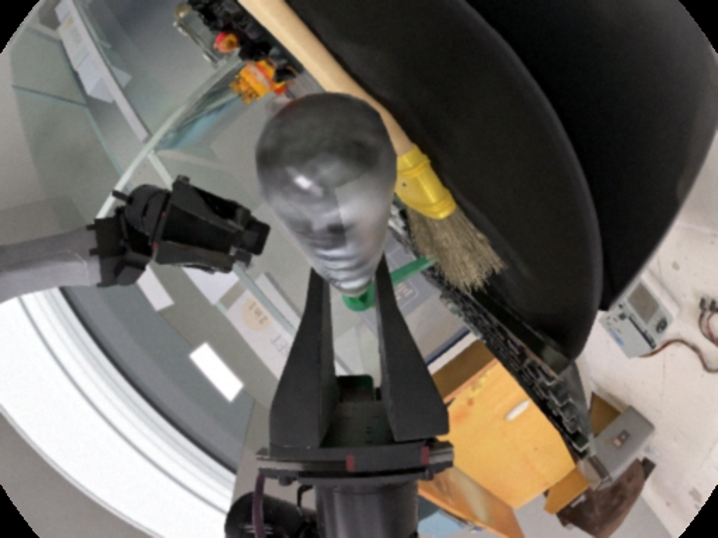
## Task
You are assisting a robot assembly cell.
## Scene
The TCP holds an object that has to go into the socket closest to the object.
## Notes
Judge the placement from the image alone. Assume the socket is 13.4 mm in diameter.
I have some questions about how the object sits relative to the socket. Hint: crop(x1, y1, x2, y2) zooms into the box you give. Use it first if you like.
crop(270, 230, 420, 380)
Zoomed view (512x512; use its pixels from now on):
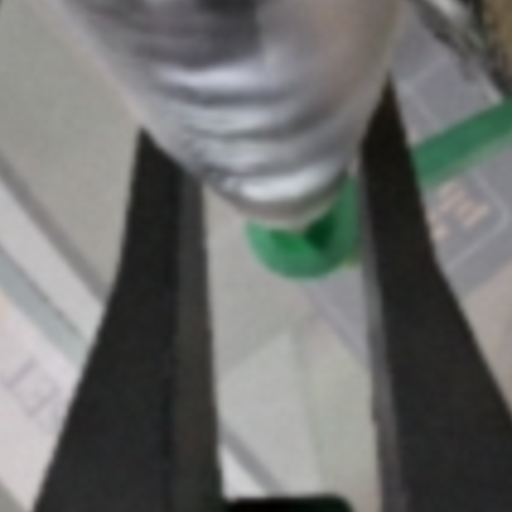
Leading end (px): (296, 223)
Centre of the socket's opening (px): (301, 223)
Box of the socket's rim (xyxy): [268, 188, 335, 257]
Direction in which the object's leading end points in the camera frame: [0.03, 0.25, 0.97]
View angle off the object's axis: 9 deg
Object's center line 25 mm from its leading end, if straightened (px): (262, 223)
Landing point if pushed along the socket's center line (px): (301, 223)
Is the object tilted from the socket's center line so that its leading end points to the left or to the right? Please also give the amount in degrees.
11 deg left
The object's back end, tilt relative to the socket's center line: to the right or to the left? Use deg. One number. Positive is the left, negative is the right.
-11
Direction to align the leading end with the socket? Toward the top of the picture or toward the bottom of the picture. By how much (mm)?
0.1 mm up
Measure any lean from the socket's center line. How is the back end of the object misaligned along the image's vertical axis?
Tilted up
